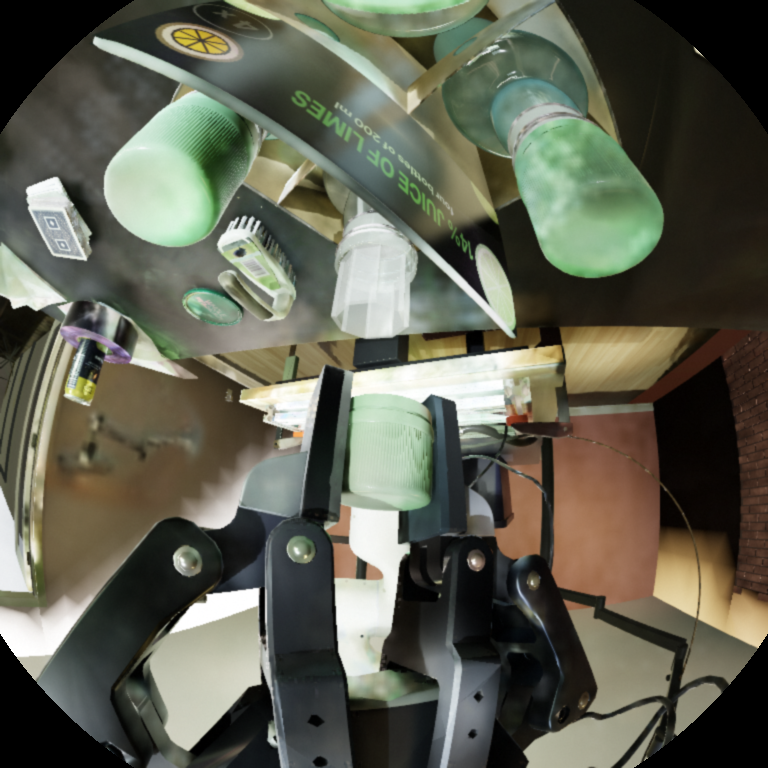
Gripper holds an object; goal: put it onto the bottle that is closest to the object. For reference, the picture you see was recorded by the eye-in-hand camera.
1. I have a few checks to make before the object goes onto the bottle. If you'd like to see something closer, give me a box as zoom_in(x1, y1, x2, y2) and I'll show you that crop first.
zoom_in(200, 200, 550, 550)
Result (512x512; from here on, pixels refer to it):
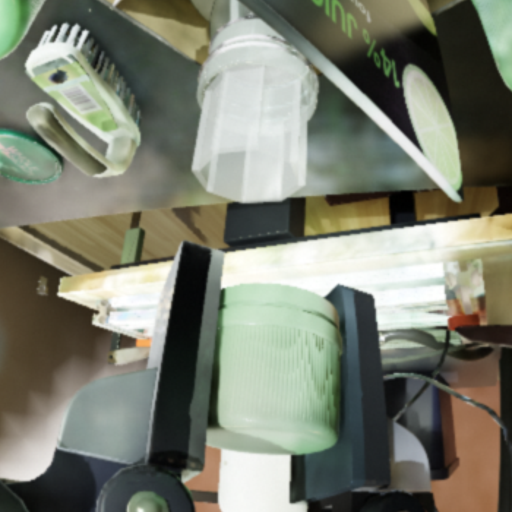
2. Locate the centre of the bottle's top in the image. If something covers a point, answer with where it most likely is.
(249, 177)
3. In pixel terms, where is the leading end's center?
(269, 317)
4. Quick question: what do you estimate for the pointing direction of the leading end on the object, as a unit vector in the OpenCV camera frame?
[0.06, -0.84, 0.54]
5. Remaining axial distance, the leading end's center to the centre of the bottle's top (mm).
23.2 mm
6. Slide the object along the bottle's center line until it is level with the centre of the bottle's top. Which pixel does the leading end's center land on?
(276, 202)
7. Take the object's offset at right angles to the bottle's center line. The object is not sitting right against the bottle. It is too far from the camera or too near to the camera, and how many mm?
Too far from the camera, by 9.1 mm.
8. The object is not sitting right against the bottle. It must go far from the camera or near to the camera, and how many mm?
Near to the camera, by 9.1 mm.
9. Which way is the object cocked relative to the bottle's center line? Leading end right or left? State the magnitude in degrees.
Right, 1°
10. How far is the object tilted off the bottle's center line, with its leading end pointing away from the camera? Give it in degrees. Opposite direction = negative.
13
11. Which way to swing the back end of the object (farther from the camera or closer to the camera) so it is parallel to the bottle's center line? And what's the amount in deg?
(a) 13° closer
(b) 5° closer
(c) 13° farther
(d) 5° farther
c
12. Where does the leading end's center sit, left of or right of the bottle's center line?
Right
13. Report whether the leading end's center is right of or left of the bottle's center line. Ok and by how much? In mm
Right, 5.5 mm
